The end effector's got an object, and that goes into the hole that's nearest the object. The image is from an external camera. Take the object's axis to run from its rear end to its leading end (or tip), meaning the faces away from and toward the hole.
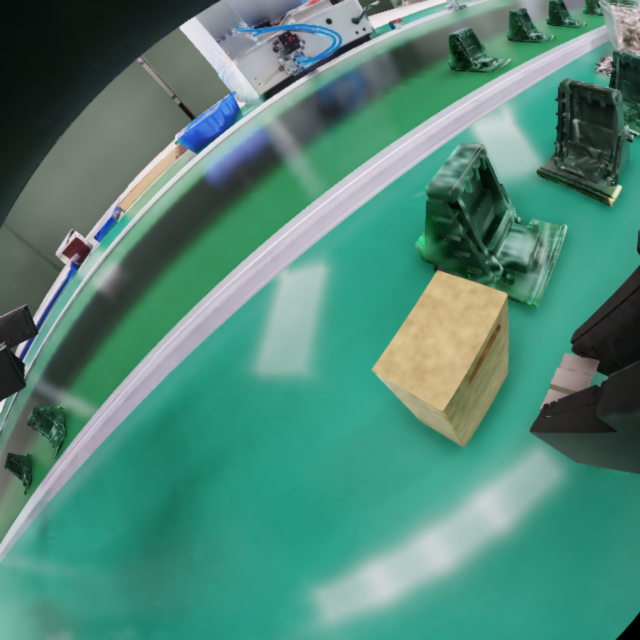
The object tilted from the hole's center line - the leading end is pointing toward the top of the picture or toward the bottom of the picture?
Down
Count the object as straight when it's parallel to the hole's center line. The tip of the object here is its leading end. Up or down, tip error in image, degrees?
Down 8°
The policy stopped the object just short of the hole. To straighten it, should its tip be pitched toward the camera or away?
Its tip should be pitched toward the camera.
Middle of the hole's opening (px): (485, 351)
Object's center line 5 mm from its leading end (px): (570, 386)
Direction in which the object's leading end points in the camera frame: [-0.39, -0.12, 0.91]
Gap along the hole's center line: 20.9 mm
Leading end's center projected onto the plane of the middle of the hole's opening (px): (485, 349)
